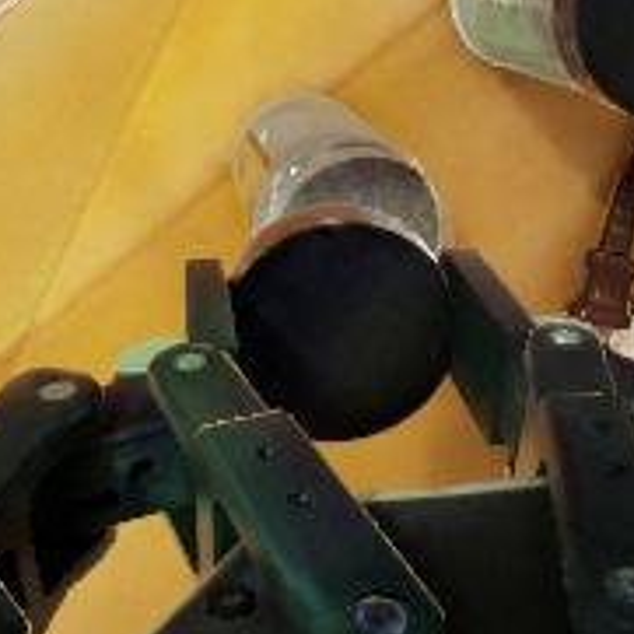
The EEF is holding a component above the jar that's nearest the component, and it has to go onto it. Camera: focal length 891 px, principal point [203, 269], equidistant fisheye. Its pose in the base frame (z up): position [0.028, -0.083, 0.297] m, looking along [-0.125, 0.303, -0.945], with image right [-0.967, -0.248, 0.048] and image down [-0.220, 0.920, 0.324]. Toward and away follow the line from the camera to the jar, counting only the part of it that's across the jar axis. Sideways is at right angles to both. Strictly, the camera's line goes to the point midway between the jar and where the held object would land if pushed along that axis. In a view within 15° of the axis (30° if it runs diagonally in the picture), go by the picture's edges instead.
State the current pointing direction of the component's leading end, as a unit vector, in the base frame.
[-0.05, -0.04, -1.00]
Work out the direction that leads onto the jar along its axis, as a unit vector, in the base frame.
[0.00, 0.00, -1.00]
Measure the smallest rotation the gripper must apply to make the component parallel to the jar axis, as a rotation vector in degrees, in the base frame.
[2, -3, 0]
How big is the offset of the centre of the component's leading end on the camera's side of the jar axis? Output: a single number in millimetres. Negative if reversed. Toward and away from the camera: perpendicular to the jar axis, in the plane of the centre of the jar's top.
-2.4
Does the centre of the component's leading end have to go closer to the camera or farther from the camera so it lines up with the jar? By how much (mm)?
Closer, 2.4 mm
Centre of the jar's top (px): [357, 237]
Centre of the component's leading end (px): [333, 312]
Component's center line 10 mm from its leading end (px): [340, 333]
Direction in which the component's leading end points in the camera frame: [0.01, -0.35, 0.94]
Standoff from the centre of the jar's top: 21.8 mm
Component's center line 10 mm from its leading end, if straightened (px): [343, 332]
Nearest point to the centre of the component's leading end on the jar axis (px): [381, 269]
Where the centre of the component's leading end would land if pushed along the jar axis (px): [315, 275]
